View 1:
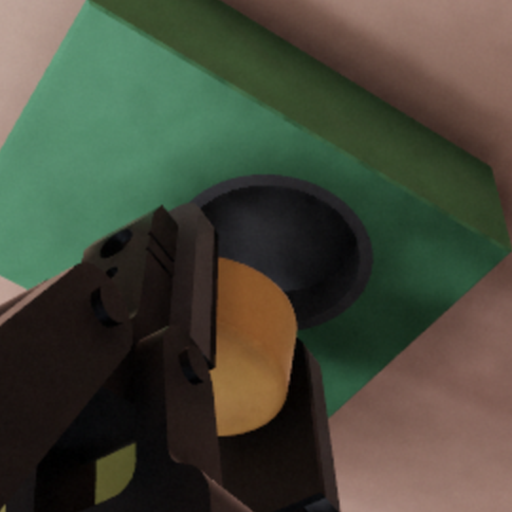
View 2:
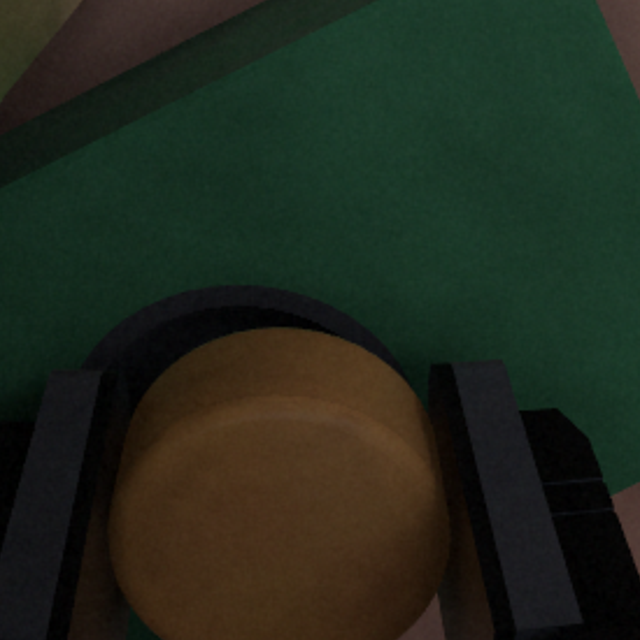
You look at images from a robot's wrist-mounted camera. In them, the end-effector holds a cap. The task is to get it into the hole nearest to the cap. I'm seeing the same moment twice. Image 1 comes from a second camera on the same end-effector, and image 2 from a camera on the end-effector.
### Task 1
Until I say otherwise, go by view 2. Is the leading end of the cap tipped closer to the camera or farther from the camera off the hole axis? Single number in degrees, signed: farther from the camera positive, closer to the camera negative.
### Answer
5
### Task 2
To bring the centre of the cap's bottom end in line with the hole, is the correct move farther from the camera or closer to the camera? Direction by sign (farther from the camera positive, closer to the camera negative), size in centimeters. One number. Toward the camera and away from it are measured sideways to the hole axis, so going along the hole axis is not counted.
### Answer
0.8
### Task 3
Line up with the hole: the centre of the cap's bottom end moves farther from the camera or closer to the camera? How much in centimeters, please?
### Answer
0.8 cm farther
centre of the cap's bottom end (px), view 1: [214, 313]
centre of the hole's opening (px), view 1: [269, 257]
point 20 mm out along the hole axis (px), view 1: [262, 329]
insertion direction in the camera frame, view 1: [0.10, -0.53, 0.84]
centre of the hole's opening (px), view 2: [242, 444]
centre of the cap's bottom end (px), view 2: [280, 464]
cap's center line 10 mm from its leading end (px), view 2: [280, 516]
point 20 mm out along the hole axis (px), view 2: [239, 549]
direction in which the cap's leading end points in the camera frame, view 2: [-0.04, -0.16, 0.99]
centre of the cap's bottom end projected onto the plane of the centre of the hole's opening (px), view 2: [279, 383]
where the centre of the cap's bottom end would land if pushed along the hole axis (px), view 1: [224, 256]
